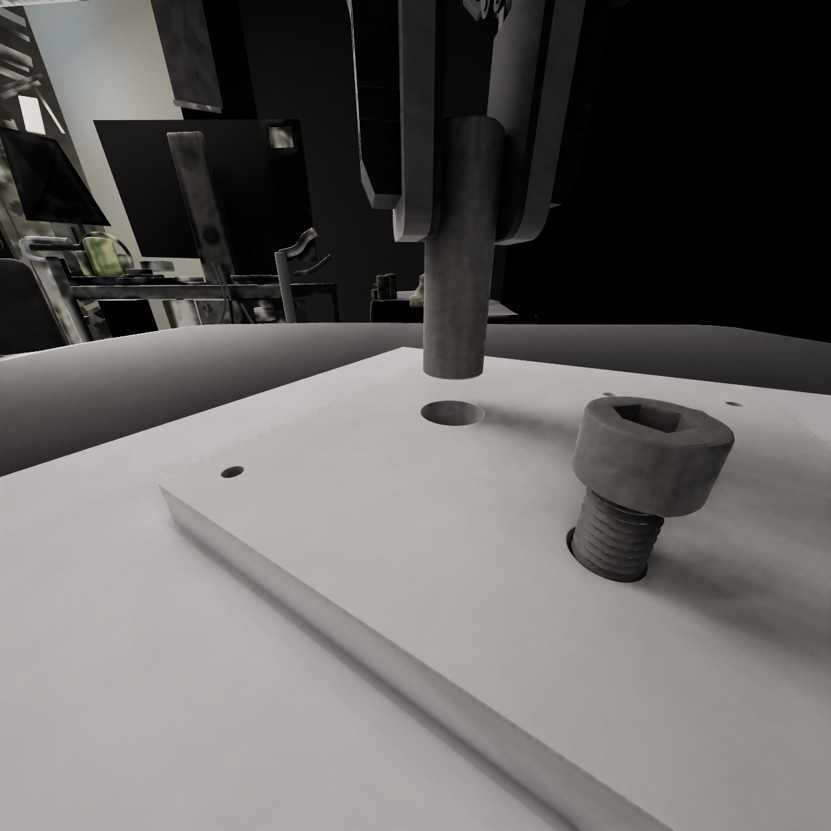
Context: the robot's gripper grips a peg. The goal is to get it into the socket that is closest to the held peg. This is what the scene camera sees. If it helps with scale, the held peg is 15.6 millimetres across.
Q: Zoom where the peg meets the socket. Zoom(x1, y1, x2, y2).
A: zoom(280, 80, 640, 440)
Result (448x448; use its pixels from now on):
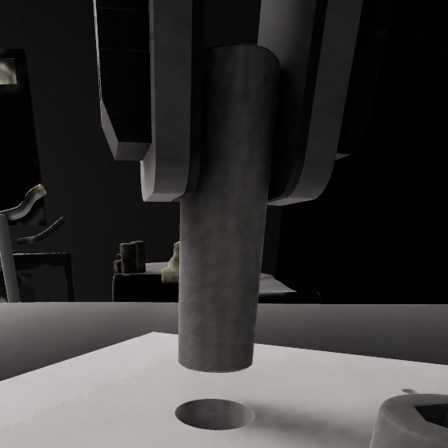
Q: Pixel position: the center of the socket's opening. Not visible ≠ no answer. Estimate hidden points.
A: (214, 412)
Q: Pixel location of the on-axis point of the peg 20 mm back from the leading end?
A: (220, 261)
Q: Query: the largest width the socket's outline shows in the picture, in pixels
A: 78 px
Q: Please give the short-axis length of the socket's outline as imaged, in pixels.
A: 31 px
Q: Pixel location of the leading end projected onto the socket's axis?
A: (216, 367)
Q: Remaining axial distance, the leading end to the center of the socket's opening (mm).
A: 10 mm
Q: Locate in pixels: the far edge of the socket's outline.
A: (214, 398)
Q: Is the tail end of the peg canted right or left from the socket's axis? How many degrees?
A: Right, 1°
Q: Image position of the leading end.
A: (214, 363)
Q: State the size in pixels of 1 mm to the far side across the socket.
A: 1.8
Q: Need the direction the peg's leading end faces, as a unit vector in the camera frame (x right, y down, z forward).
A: [0.00, 0.92, 0.39]
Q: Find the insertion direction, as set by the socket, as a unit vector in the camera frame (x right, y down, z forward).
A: [0.01, 0.91, 0.41]
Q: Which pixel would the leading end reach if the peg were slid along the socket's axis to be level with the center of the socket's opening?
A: (212, 407)
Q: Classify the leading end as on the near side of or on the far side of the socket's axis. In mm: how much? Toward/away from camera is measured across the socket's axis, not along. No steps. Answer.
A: Far side, 3 mm
